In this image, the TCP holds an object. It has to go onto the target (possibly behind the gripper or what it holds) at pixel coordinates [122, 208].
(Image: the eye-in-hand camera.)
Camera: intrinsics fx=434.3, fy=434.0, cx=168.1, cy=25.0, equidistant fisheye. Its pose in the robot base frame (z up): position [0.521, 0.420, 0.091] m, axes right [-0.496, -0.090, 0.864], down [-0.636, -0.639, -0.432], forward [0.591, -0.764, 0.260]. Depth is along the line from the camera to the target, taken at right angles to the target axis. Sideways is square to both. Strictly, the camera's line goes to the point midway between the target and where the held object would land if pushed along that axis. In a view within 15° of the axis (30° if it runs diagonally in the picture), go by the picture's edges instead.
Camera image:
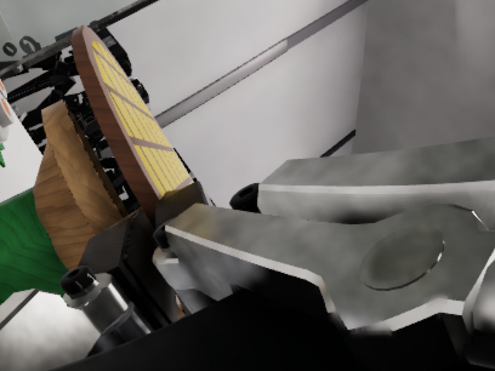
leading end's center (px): (173, 191)
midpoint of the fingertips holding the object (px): (163, 200)
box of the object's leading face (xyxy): [70, 30, 266, 356]
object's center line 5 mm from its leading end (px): (183, 186)
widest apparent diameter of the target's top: 244 px
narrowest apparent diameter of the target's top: 9 px
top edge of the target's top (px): (66, 104)
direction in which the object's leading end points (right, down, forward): [-0.86, 0.50, -0.07]
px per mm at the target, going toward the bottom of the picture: 2.5
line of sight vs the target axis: 88°
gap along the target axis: 22.1 mm
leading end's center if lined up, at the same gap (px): (170, 182)
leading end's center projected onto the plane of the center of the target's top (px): (128, 216)
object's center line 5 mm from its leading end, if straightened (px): (182, 186)

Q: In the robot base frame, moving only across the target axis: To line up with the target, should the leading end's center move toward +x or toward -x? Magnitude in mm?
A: -x, 0.3 mm

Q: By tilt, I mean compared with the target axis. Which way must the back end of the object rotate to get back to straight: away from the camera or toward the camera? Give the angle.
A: Away from the camera, 11°

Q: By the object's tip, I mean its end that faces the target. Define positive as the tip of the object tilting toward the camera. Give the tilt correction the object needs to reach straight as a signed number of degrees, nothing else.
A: 11

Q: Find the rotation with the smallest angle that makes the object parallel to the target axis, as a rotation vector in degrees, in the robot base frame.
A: [11, 4, 0]

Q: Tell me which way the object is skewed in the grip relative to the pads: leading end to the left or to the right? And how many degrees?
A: left, 90°

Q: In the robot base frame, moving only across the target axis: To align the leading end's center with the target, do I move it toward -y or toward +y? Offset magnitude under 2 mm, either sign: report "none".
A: +y

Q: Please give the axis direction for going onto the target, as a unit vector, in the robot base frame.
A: [0.00, 0.00, -1.00]
